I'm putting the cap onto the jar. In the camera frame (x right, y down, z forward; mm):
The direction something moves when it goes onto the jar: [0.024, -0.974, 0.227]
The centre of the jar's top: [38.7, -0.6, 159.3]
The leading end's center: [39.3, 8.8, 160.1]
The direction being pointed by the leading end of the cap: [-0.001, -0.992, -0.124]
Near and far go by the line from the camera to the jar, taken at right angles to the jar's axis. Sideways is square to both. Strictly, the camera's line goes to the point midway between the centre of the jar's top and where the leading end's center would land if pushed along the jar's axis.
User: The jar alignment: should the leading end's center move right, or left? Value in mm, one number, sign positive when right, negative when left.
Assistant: -0.1
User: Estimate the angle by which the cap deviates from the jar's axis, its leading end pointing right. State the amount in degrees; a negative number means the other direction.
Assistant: 3
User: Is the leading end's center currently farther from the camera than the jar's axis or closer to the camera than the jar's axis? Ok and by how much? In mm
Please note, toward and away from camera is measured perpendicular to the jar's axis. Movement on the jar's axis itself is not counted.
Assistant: Farther, 3.0 mm
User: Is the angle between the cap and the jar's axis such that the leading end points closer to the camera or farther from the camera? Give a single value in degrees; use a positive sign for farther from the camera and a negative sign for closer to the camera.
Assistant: -20
